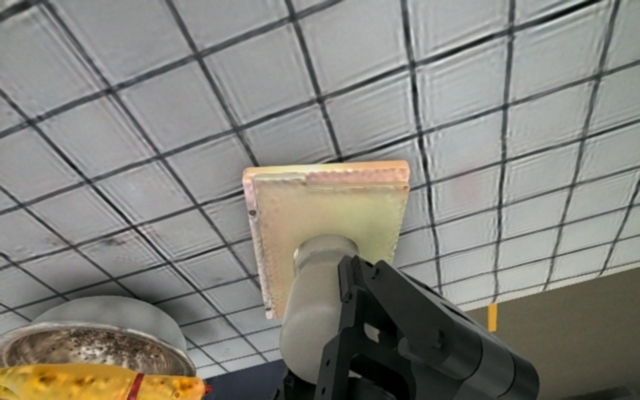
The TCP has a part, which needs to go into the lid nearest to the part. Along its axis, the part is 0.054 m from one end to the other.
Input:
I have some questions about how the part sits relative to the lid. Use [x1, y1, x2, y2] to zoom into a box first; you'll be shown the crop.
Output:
[230, 200, 430, 400]
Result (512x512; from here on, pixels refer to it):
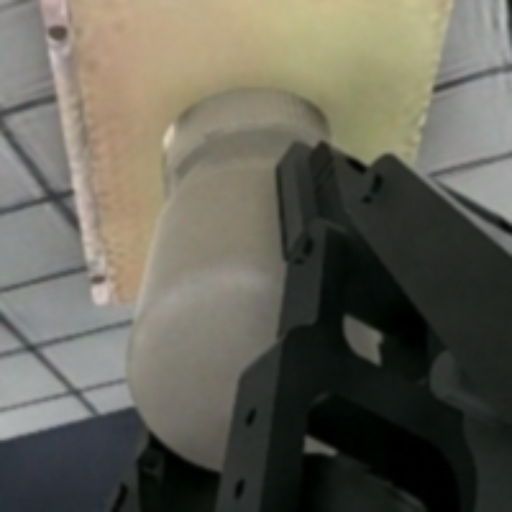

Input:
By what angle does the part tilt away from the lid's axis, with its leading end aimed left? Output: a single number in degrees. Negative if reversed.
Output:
-4

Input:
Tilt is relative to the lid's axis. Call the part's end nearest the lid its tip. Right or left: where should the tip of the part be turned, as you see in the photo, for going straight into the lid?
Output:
left

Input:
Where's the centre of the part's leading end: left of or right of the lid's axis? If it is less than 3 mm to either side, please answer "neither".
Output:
neither

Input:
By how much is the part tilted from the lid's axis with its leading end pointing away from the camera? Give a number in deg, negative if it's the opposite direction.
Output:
22

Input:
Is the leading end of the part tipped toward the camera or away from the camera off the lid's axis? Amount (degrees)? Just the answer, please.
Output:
Away, 22°

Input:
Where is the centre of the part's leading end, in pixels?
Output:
[255, 219]

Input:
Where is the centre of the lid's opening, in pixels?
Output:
[252, 184]

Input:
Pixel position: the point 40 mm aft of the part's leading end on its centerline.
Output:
[253, 329]

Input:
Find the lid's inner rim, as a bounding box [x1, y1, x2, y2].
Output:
[170, 128, 333, 234]

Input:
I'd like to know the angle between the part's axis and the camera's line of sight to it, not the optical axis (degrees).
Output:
32°

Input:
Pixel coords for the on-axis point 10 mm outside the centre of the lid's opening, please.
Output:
[256, 216]

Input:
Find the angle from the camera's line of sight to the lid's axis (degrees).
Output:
52°

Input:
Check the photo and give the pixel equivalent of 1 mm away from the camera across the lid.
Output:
2.5

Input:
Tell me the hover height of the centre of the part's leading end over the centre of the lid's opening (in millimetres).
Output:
11 mm

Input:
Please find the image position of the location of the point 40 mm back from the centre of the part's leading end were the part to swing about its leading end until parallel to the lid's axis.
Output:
[274, 379]

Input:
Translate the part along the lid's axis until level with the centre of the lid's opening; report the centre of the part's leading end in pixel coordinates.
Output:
[251, 184]

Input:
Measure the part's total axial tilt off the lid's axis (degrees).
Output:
23°
